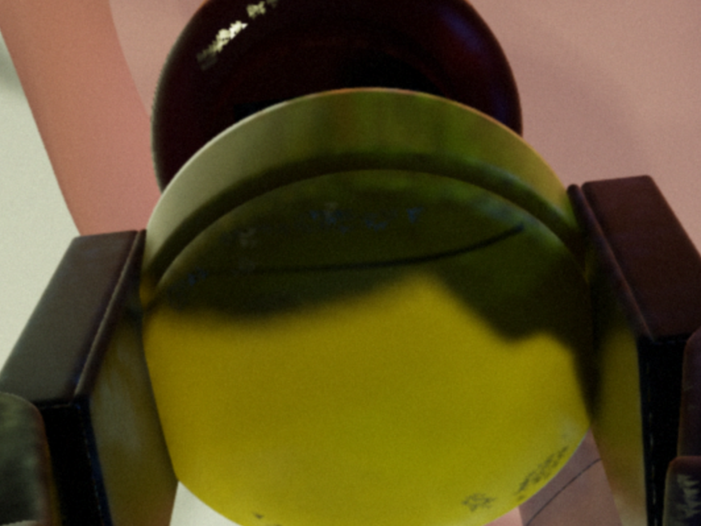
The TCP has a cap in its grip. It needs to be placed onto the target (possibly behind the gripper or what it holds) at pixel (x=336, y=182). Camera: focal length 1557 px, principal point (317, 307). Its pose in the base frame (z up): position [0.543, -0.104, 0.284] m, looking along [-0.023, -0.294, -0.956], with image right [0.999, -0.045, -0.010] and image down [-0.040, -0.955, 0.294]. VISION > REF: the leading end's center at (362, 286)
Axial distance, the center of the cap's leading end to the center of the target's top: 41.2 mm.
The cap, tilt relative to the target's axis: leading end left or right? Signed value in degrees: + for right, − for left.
-3

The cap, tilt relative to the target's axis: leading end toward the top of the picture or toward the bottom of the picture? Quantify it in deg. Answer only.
Up, 19°

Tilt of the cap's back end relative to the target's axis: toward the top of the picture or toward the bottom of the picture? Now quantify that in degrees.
Down, 19°

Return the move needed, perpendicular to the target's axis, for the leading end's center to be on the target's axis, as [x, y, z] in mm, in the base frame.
[-2.2, 0.4, 0.0]

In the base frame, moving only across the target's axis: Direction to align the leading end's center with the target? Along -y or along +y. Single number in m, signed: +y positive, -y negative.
0.0004

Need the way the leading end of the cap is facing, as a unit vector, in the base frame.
[-0.03, 0.33, -0.94]
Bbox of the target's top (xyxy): [199, 45, 473, 313]
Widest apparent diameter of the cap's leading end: 448 px
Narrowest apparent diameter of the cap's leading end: 363 px
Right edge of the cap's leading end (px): (584, 280)
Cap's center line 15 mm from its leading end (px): (372, 392)
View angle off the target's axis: 13°
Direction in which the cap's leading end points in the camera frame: [-0.04, -0.59, 0.80]
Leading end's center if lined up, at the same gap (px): (337, 283)
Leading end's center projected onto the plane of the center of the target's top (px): (355, 185)
